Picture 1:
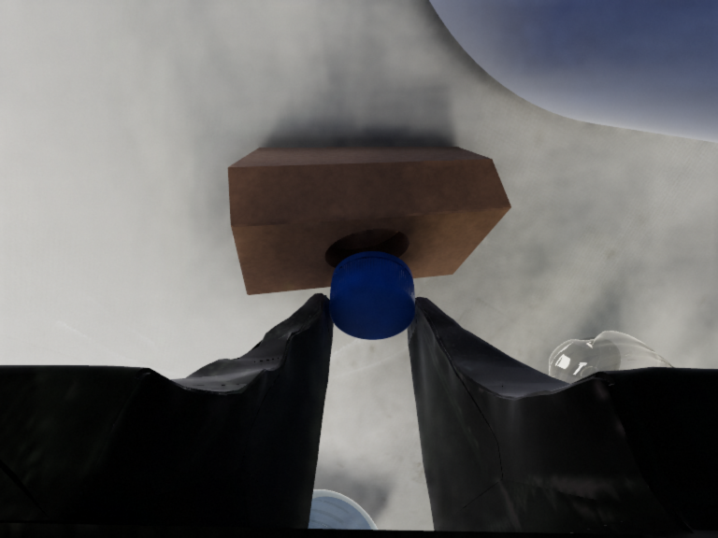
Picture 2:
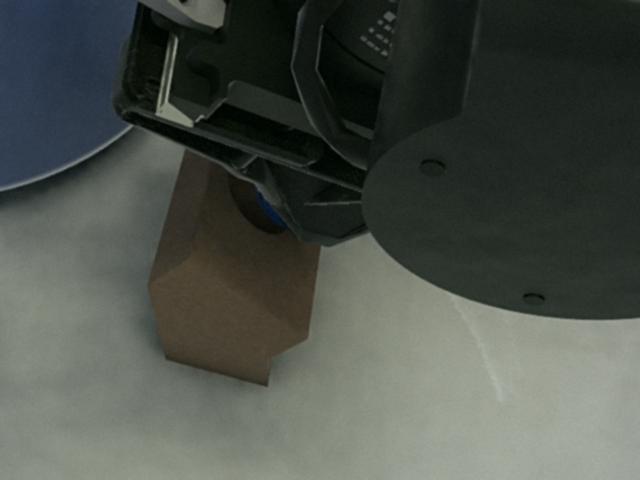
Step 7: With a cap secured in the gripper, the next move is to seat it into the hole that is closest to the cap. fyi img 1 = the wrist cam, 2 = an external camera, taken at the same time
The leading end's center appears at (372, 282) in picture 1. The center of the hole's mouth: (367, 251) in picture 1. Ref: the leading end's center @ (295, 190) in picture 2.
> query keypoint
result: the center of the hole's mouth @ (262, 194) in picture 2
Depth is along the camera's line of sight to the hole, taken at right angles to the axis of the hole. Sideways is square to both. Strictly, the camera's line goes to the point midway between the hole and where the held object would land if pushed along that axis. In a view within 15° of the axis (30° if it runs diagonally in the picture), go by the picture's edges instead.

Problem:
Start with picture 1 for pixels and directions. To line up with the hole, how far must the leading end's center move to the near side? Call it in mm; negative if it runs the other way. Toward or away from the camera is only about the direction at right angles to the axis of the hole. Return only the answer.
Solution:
7

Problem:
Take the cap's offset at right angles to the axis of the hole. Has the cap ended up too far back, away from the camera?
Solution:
Yes

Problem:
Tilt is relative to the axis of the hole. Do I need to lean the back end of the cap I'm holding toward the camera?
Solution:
No.

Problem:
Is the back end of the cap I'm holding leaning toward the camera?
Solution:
Yes.

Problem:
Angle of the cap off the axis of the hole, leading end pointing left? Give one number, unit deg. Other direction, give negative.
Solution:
-8

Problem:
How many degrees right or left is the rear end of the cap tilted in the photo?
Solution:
8° left.

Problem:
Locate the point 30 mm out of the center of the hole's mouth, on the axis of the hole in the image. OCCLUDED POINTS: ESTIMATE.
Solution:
(384, 333)

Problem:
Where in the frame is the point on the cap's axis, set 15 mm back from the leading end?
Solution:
(372, 313)

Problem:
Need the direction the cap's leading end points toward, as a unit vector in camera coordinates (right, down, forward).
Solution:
[0.02, -0.68, 0.73]

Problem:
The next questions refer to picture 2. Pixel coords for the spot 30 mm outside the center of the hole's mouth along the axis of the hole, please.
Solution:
(323, 153)

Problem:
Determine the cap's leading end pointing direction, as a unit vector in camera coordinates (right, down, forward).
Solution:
[-0.35, 0.37, 0.86]

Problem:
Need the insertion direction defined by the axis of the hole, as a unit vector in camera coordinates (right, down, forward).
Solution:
[-0.69, 0.41, 0.59]

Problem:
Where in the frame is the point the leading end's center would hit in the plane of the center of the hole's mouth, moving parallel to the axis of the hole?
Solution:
(277, 202)

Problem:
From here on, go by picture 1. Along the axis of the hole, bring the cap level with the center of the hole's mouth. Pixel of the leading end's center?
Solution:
(367, 260)
